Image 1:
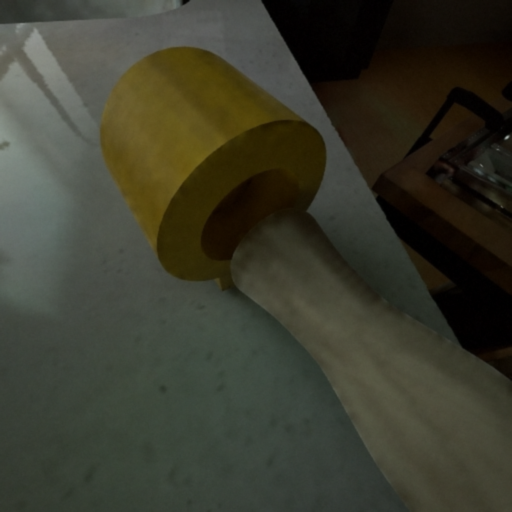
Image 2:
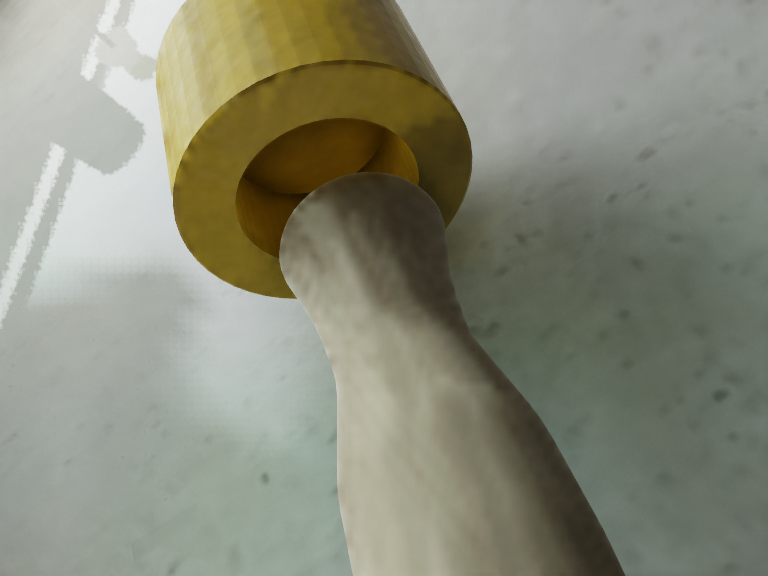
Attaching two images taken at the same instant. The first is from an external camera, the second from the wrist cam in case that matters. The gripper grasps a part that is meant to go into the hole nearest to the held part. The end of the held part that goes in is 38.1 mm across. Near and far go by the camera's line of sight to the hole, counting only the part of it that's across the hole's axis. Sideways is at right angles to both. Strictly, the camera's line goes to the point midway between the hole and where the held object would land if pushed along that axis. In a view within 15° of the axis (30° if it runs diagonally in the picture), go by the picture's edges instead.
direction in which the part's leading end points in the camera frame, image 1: [-0.60, -0.67, 0.43]
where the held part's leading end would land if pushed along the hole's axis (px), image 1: (255, 231)
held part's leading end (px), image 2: (357, 231)

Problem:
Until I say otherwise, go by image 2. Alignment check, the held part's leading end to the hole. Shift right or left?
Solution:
left

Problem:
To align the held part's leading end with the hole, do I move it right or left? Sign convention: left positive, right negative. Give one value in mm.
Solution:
3
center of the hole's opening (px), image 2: (329, 196)
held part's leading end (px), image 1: (265, 243)
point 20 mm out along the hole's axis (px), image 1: (287, 261)
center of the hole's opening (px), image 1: (253, 221)

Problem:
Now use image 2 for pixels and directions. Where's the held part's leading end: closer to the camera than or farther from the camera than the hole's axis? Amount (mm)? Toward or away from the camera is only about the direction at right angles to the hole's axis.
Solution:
7 mm farther
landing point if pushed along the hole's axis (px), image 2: (350, 211)

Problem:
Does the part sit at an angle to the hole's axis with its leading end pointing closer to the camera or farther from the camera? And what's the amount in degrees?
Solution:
5° farther

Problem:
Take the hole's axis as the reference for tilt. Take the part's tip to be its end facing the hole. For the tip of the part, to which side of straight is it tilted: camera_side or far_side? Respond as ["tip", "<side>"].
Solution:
["tip", "far_side"]
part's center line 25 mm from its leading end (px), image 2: (384, 304)
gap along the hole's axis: 7 mm
